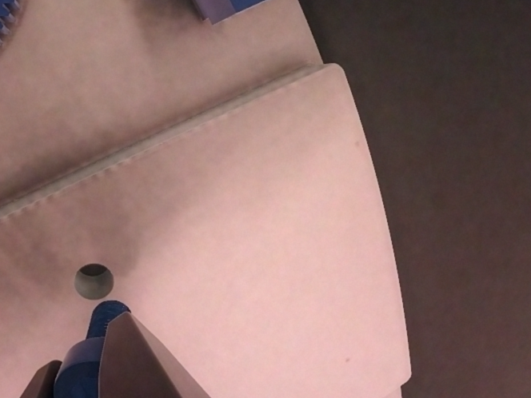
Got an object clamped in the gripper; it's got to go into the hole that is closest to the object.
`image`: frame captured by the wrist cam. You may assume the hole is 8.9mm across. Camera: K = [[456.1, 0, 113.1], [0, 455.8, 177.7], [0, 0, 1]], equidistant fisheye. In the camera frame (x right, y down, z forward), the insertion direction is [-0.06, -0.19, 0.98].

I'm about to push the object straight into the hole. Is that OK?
No. Swing the object's tail end 8° right and 3° to the far side, pivoting on its leading end. Shift the object 3.2 mm left and 3.1 mm to the near side. Then push it straight in.

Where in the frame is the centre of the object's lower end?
[112, 317]

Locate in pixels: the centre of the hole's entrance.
[93, 282]

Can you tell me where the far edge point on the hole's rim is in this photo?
[95, 299]

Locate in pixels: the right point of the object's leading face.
[132, 316]

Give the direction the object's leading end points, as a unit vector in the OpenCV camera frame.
[0.08, -0.15, 0.99]

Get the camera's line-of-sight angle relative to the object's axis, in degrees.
27°

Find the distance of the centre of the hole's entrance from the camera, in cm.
10.5 cm

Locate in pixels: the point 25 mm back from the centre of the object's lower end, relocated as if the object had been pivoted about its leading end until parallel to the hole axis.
[121, 389]

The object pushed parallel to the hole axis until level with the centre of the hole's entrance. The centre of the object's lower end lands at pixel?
[109, 293]
